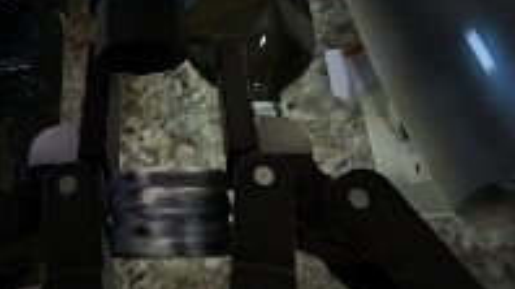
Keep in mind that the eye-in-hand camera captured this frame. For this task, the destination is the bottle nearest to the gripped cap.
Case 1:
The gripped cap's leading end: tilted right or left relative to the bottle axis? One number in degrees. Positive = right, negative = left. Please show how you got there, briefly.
Leading end at (168, 175)
10 mm back along its center line: (170, 219)
If it were straight, that would be at (170, 219)
The difference has a component of 0.6 px left
At about 4.21 px/mm, that's 0.6 / 4.21 = 0.1 mm
Its back end leans asin(0.1 / 10) = 1° that way, so its leading end points right
=> 1
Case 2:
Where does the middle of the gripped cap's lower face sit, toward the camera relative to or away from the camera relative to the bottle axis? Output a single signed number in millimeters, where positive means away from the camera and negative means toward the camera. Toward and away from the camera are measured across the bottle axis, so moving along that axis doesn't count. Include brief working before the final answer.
Leading end at (168, 175), bottle at (142, 57)
Gap along the axis ≈ 27.2 mm
Pushed straight on, it lands at (163, 72)
Its miss has a component of 15.5 px away from the camera
Scale that way ≈ 1.48 px/mm
Offset = 15.5 / 1.48 = 10.5 mm
=> 10.5
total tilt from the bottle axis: 4°
